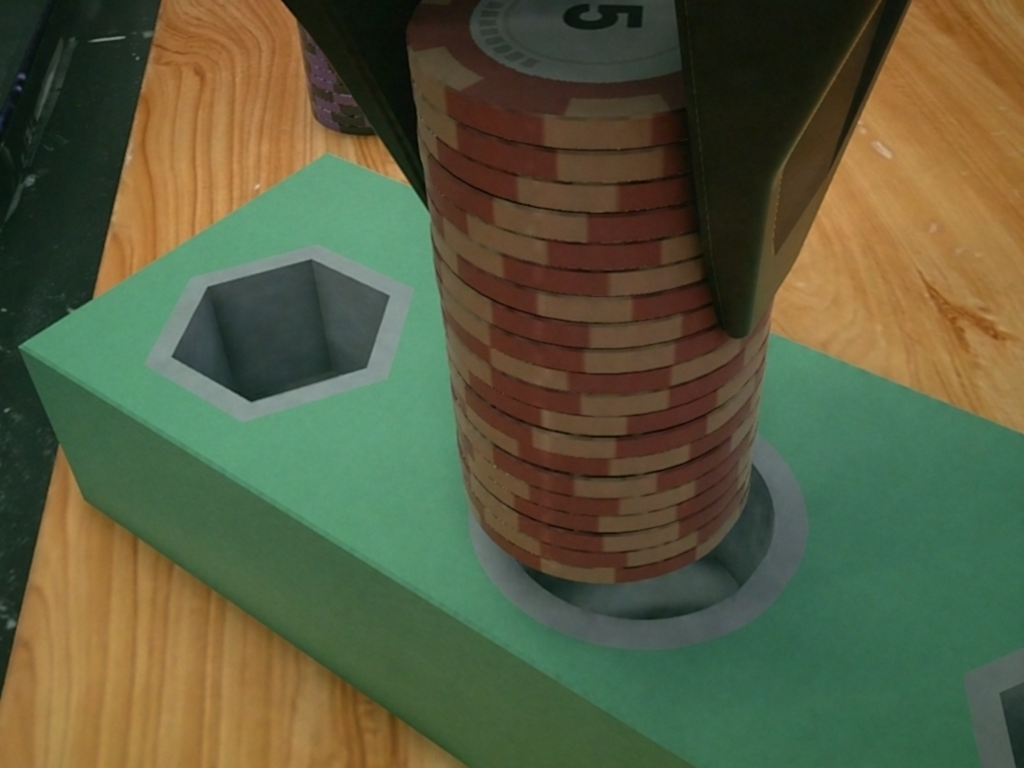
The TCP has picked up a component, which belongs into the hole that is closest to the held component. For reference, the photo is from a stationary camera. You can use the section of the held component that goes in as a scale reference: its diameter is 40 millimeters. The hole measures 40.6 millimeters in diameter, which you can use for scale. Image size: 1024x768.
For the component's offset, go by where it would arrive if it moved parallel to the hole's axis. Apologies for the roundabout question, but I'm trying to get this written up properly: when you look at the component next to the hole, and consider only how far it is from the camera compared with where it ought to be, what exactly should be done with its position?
Move it farther from the camera
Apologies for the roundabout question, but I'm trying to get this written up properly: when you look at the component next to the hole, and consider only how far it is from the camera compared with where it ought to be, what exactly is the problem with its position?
It's too close to the camera
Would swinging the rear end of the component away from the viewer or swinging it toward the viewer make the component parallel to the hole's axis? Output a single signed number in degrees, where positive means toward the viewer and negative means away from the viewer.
-0.8
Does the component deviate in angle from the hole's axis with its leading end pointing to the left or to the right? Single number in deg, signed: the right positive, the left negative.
1.4
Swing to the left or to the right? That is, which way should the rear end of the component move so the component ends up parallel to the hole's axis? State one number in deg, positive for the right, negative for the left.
1.4
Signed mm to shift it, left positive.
-4.7 mm
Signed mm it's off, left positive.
4.7 mm
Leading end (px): (605,469)
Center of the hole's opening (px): (636,506)
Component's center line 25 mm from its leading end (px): (604,332)
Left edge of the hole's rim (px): (500,498)
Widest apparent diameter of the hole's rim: 274 px
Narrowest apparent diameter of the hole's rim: 207 px
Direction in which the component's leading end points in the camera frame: [0.06, 0.73, 0.68]
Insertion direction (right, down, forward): [0.03, 0.74, 0.67]
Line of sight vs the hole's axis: 41.5°
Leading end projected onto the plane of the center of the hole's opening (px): (603,525)
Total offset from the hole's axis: 6.2 mm
